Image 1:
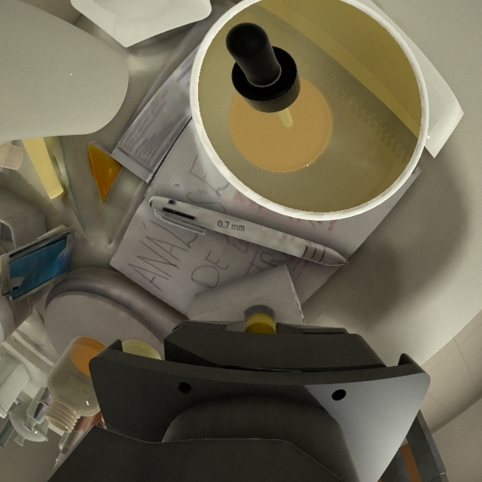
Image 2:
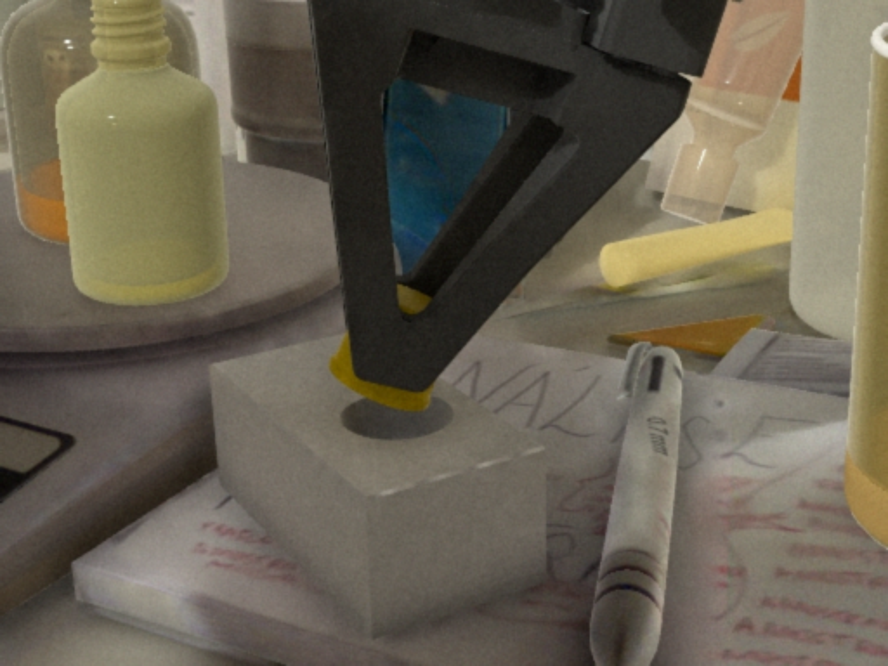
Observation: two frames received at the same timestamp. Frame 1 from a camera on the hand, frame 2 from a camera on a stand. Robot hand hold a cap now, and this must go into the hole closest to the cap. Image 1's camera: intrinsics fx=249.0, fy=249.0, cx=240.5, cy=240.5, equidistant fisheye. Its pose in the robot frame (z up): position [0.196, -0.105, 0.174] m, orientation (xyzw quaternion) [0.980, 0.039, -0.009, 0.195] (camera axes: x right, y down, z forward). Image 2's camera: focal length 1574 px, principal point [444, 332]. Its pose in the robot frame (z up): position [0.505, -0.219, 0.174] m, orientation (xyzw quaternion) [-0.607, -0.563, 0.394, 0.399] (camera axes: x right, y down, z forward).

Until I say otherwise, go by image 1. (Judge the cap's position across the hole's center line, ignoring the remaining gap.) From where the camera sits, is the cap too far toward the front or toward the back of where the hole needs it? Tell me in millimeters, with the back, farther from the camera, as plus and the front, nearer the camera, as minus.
+3.6 mm
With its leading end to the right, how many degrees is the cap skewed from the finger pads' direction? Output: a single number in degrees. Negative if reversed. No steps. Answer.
-0.1
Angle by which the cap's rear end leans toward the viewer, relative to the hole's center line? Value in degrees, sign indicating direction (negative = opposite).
+25.6
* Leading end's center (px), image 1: [259, 328]
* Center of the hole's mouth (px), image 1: [258, 317]
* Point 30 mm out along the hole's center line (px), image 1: [260, 349]
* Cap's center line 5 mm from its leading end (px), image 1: [259, 330]
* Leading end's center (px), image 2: [378, 385]
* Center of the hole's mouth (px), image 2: [397, 415]
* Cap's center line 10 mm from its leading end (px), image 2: [397, 341]
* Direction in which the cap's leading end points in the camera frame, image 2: [-0.39, 0.88, 0.25]
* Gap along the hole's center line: 0.72 cm
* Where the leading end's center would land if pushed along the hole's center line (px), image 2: [379, 417]
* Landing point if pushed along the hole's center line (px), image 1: [259, 321]
